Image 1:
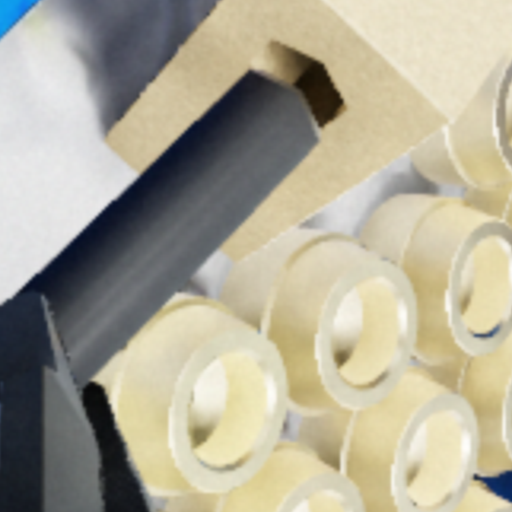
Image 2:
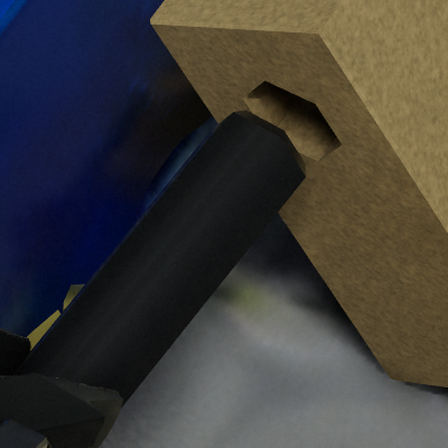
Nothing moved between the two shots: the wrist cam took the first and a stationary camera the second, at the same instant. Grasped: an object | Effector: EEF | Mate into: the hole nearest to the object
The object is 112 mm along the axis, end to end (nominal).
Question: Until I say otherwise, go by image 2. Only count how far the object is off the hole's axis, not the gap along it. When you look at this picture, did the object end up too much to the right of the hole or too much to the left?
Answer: left
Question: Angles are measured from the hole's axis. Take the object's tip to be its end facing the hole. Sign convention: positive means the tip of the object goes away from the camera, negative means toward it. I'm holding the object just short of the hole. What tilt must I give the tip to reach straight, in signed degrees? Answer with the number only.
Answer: 2.5
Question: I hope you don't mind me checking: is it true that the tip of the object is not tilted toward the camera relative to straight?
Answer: No
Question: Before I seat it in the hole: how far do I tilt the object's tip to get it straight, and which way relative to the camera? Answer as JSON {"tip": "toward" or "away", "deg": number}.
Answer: {"tip": "away", "deg": 2.5}
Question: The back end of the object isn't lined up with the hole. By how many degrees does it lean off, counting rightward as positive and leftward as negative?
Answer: -2.8°
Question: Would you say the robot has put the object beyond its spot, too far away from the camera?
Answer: No
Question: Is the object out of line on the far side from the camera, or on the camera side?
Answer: On the camera side, 1.1 mm.
